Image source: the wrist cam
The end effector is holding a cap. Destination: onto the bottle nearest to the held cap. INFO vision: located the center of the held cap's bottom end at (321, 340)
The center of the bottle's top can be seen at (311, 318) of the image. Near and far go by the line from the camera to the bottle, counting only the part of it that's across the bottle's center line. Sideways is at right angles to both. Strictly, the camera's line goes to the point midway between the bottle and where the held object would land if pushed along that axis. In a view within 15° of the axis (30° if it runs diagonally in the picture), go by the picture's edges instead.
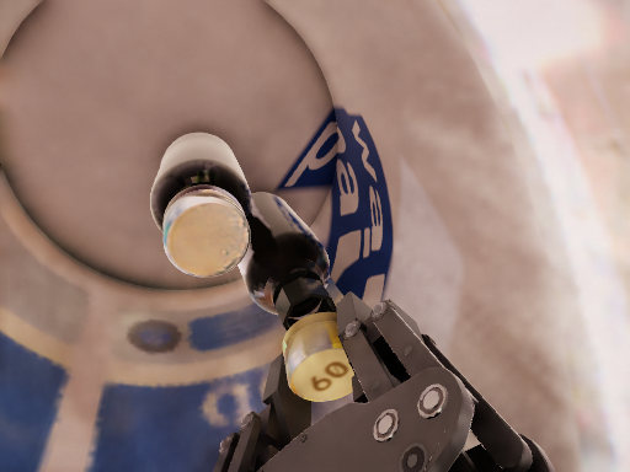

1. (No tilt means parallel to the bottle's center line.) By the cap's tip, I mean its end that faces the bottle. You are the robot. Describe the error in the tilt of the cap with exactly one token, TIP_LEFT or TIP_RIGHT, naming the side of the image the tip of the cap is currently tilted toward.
TIP_RIGHT
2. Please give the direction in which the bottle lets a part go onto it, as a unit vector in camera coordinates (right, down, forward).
[-0.31, -0.37, 0.87]
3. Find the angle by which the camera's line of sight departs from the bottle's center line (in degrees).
38
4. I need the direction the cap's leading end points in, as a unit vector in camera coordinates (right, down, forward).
[-0.14, -0.49, 0.86]
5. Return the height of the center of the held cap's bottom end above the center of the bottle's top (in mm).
13.8
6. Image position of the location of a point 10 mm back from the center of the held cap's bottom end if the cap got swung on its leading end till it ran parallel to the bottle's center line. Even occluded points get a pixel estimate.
(331, 357)
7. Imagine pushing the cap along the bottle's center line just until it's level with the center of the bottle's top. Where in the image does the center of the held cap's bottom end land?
(309, 318)
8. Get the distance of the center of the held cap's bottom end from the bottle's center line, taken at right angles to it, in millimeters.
0.7
